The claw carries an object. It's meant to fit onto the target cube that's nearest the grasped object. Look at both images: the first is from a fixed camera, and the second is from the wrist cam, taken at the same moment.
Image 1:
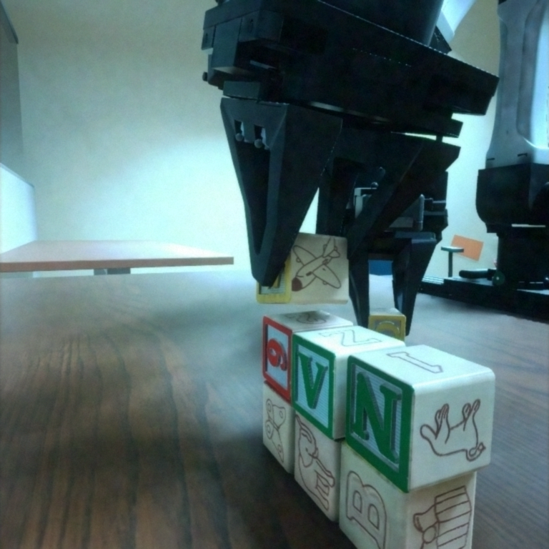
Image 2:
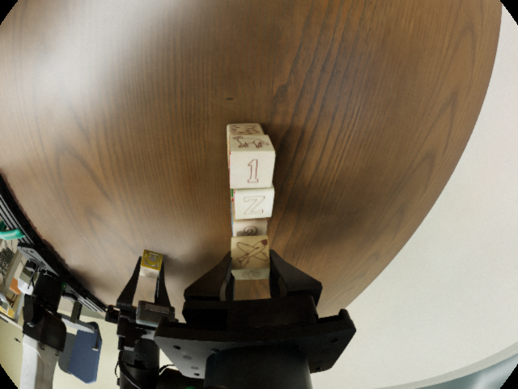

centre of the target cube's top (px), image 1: [307, 318]
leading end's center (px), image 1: [300, 303]
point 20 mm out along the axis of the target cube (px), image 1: [307, 272]
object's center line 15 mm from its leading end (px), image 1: [301, 270]
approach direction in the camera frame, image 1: [-0.01, 0.99, 0.12]
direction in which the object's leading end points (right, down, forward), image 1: [-0.02, 1.00, -0.08]
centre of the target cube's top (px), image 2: [249, 234]
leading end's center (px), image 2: [250, 243]
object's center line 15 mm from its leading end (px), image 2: [250, 258]
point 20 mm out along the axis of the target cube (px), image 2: [252, 252]
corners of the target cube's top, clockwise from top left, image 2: [232, 224], [268, 222], [265, 242], [233, 245]
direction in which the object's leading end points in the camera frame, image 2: [-0.04, -0.77, 0.64]
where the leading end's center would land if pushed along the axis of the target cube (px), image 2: [249, 238]
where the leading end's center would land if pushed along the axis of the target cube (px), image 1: [300, 315]

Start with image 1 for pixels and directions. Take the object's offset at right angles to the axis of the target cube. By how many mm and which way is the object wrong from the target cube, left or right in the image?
2.8 mm left

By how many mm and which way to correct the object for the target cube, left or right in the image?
2.8 mm right

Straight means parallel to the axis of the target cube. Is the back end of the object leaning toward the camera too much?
No

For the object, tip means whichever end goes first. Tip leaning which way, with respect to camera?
Toward the camera.

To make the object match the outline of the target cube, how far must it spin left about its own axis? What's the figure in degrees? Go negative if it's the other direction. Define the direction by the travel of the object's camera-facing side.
5.2

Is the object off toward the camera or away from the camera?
away from the camera

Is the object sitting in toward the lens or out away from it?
out
